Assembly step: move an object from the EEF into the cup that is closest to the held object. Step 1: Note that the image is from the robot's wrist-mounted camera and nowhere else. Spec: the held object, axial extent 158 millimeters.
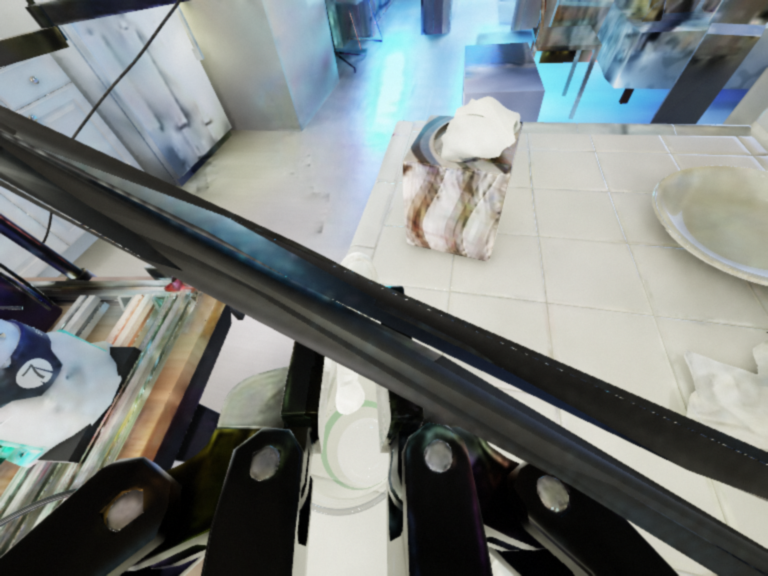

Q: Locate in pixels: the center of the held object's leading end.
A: (344, 413)
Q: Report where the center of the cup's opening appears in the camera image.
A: (344, 422)
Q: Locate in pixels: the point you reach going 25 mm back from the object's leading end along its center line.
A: (345, 403)
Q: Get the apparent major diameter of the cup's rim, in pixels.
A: 155
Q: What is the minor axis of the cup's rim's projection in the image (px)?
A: 136
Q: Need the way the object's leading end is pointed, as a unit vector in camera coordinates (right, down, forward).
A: [-0.13, 0.56, 0.82]
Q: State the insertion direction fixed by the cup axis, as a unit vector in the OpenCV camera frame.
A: [0.09, 0.59, 0.80]
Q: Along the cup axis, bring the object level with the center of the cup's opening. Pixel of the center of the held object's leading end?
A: (344, 413)
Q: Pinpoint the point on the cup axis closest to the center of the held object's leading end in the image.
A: (344, 422)
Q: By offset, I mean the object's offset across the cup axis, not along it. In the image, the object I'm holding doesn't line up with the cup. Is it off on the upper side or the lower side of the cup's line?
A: upper
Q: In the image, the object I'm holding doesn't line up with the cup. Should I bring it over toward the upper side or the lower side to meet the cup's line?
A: lower
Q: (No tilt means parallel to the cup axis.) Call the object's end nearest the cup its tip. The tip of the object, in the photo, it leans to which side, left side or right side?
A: left
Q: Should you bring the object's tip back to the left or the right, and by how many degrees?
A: The right, 12°
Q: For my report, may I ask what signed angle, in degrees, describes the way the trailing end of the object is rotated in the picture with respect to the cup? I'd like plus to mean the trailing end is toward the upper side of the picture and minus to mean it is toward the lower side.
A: -2°
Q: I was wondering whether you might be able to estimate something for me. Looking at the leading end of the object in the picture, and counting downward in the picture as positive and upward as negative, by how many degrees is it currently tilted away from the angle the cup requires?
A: -2°
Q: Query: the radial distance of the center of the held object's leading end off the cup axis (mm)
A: 5
